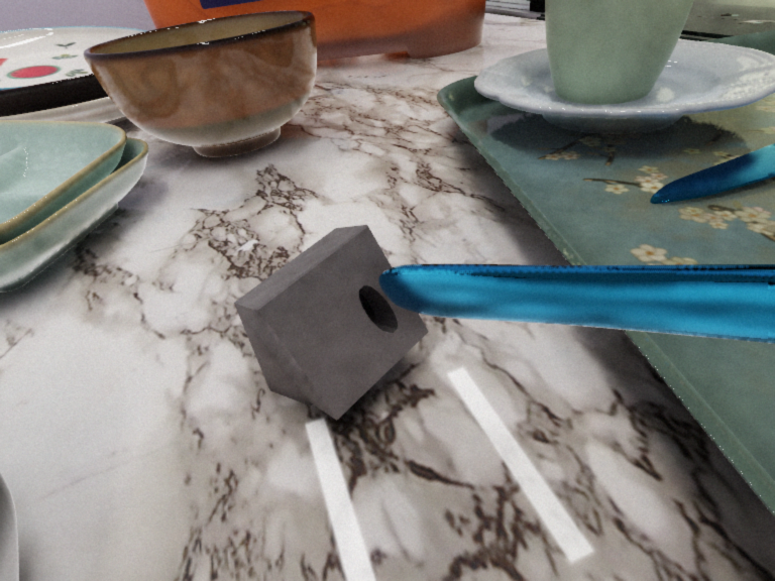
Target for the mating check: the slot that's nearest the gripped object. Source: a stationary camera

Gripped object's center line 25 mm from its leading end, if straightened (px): (471,300)
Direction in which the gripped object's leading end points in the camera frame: [-0.55, -0.06, 0.83]

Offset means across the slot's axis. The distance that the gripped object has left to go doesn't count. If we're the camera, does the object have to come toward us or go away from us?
away from us

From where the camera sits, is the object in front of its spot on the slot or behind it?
in front
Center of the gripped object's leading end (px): (385,289)

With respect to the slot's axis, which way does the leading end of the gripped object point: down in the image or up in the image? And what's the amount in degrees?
0.4° down

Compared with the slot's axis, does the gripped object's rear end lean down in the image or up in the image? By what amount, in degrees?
0.4° up
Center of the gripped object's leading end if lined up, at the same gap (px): (415,317)
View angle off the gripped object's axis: 33.4°
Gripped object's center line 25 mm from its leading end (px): (472,299)
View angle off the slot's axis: 32.5°

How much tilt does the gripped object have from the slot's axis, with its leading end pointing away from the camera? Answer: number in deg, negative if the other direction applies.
-0.5
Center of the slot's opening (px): (378,310)
